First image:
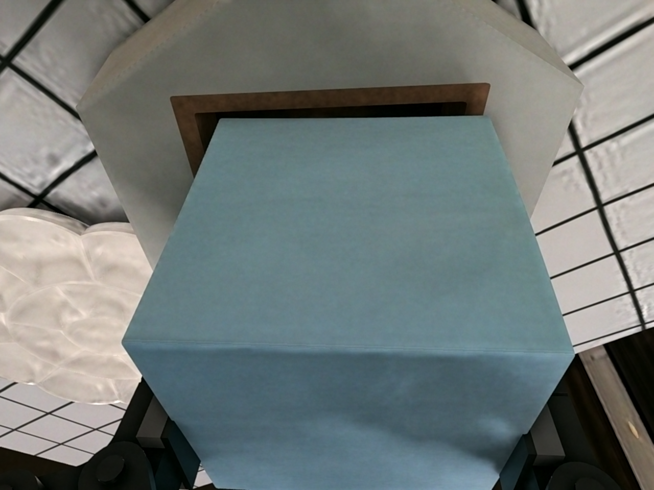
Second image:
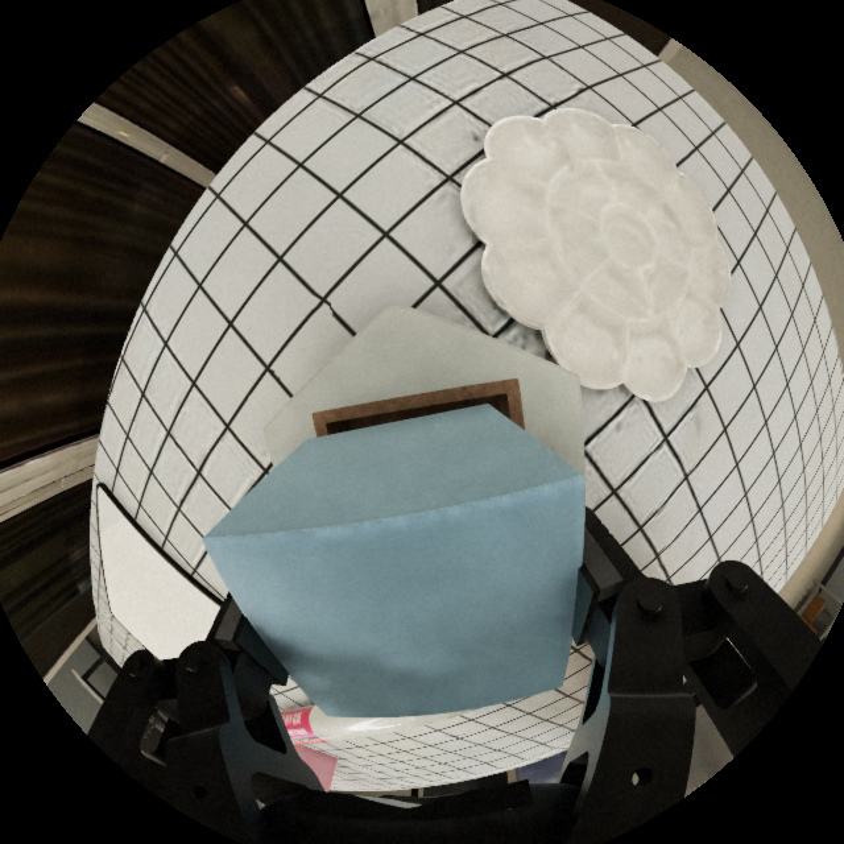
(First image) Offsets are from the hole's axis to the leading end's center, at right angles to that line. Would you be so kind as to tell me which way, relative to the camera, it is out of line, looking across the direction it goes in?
Toward the camera
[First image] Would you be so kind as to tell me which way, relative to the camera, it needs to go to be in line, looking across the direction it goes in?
Away from the camera
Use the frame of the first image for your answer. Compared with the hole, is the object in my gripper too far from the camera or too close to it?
It's too close to the camera.
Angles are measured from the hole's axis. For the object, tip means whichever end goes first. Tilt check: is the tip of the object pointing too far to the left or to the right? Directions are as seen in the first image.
right
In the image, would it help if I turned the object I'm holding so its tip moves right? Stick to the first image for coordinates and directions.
No
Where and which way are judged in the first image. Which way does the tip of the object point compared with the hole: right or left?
Right
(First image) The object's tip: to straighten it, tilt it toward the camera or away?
Toward, by 2°.
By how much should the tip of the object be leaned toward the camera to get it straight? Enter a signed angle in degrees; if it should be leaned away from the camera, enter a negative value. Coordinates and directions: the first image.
2°
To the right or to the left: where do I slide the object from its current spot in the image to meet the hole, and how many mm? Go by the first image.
To the left, 6.1 mm
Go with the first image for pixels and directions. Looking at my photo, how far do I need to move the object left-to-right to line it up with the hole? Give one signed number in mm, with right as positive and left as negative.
-6.1 mm
